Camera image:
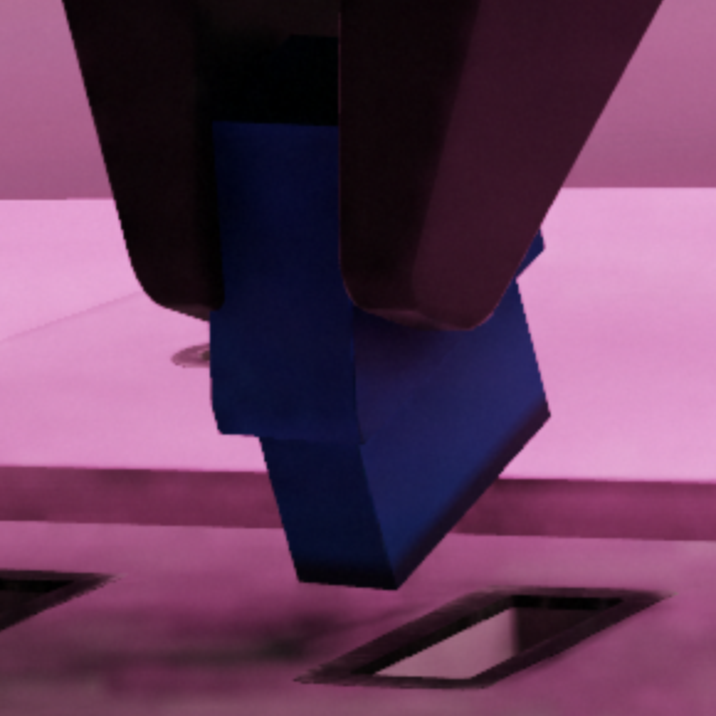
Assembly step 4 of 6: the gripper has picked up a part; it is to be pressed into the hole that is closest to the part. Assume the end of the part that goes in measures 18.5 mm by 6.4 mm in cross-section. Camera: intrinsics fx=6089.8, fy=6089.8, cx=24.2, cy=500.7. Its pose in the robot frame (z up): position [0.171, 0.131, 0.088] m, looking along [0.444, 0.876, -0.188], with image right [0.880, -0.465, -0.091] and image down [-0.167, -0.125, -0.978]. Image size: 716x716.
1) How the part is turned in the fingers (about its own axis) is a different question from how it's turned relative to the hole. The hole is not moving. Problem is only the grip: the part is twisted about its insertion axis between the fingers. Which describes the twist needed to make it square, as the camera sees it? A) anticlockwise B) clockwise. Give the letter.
A

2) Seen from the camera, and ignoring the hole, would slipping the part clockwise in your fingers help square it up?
No

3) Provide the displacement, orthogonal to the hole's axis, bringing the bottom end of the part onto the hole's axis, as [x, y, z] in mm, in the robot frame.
[-0.6, -6.7, 0.0]

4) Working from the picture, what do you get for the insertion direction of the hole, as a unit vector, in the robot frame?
[0.00, 0.00, -1.00]

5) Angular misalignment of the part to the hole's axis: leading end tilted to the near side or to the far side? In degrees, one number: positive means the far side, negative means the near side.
18

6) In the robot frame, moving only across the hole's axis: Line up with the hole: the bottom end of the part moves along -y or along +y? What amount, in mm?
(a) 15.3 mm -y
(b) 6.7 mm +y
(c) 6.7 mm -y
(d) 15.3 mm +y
c

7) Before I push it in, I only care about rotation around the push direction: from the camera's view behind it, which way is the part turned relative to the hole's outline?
Clockwise

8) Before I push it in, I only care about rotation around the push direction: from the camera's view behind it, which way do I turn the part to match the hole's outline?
Counterclockwise

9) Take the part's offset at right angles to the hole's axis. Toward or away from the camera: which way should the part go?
Toward the camera
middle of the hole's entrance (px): (490, 635)
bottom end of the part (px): (426, 497)
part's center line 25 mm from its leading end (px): (322, 104)
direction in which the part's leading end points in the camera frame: [0.25, 0.85, 0.47]
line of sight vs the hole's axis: 78 deg
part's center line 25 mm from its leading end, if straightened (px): (390, 53)
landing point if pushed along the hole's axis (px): (435, 616)
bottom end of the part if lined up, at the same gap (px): (480, 514)
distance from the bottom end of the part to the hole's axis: 6.7 mm
